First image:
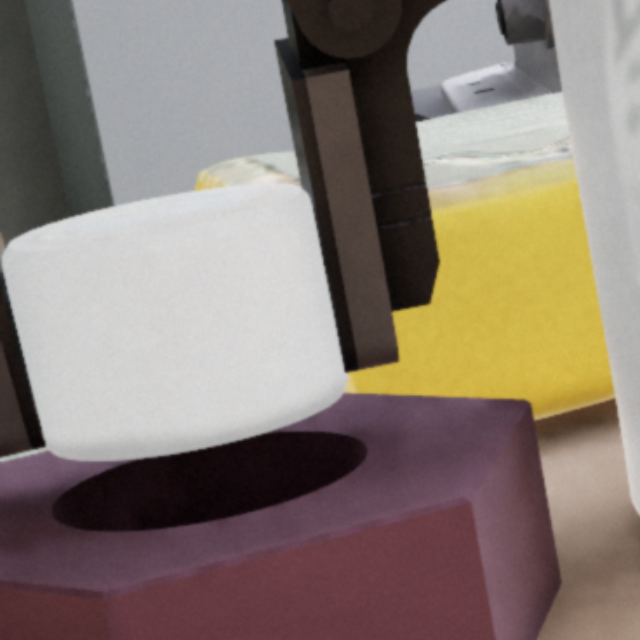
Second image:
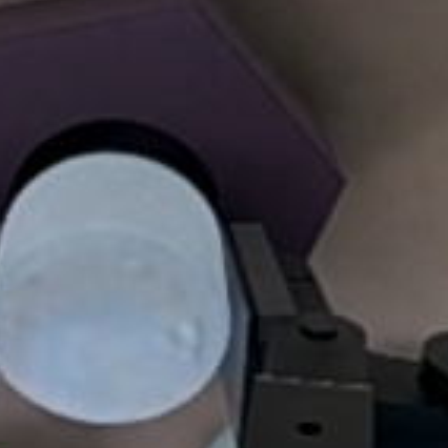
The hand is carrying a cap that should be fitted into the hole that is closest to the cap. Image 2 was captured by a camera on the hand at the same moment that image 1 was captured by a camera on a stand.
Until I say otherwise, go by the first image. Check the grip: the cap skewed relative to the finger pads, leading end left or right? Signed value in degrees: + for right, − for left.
-2
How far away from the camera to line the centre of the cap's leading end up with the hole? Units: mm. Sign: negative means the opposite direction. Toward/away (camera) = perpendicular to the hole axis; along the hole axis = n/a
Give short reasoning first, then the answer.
The first image: leading end at [197, 417], hole at [210, 478]
The second image: leading end at [111, 249], hole at [113, 220]
Let g be the gap along the axis, d the offset away from the first image's camera, and s the offset to the right in the first image
s ≈ 0.0 mm
In the first image it looks 7.6 mm out along the axis: 0.97 g + 0.24 d = 7.6
In the second image it looks 4.9 mm out along the axis: 0.47 g + 0.88 d + 0.08 s = 4.9
Solving: g = 7.4 mm, d = 1.6 mm
Answer: -1.6
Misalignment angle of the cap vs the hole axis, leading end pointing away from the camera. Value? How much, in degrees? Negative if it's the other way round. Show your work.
Leading end at [197, 417]
20 mm back along its center line: [164, 256]
If it were straight, that would be at [165, 256]
The difference has a component of 0.5 px away from the camera
At about 1.36 px/mm, that's 0.5 / 1.36 = 0.4 mm
Its tail end leans asin(0.4 / 20) = 1° that way, so its leading end points towards the camera
Answer: -1
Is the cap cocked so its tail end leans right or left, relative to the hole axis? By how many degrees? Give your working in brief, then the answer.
Leading end at [197, 417]
20 mm back along its center line: [164, 256]
If it were straight, that would be at [165, 256]
The difference has a component of 0.9 px left
At about 8.49 px/mm, that's 0.9 / 8.49 = 0.1 mm
Its tail end leans asin(0.1 / 20) = 0° that way
Answer: 0 degrees
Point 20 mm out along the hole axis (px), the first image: [177, 319]
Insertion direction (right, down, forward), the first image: [0.16, 0.96, 0.23]
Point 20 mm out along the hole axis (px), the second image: [107, 279]
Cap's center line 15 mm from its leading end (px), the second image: [107, 297]
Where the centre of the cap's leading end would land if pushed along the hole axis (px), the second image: [113, 228]
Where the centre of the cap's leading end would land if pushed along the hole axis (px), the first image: [209, 475]
